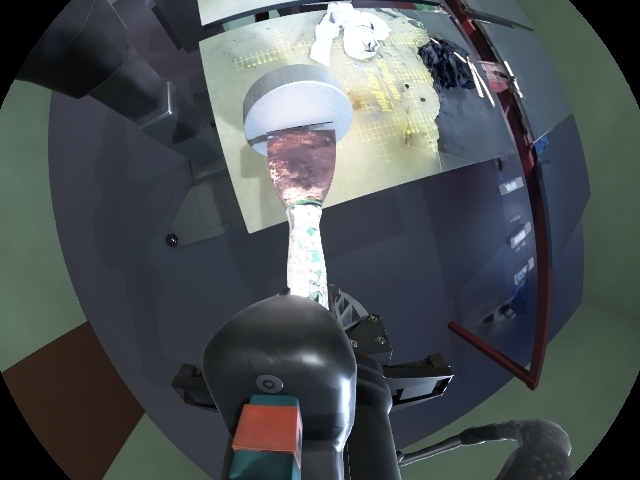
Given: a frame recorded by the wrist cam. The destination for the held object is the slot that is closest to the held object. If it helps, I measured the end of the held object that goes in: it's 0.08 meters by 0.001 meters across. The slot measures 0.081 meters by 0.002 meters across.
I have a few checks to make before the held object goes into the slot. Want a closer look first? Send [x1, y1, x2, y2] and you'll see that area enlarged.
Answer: [190, 90, 420, 320]
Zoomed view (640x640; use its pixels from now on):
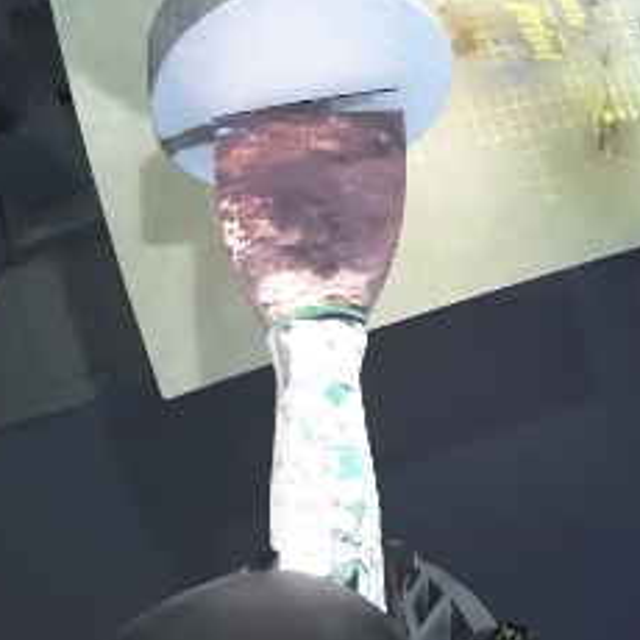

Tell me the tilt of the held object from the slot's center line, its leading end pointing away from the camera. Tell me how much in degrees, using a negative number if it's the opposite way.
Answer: 5

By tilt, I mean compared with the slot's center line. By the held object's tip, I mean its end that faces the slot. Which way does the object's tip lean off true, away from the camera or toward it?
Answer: Away

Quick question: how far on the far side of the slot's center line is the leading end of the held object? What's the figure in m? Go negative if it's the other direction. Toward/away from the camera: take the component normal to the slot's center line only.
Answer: 0.000

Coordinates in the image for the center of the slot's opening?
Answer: [306, 102]

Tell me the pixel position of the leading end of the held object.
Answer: [308, 113]

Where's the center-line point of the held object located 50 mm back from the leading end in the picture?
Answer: [311, 202]

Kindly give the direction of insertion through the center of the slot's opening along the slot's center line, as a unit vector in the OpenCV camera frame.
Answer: [-0.23, -0.93, 0.29]

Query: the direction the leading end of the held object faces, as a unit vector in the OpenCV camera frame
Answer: [-0.07, -0.93, 0.35]

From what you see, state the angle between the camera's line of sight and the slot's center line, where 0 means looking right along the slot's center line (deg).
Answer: 46°

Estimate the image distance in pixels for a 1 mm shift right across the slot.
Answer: 2.3

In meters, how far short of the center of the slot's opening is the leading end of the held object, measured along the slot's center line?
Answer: 0.007 m

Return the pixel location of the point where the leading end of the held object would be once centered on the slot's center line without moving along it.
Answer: [309, 113]

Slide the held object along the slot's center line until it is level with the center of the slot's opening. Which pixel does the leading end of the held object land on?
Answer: [305, 102]
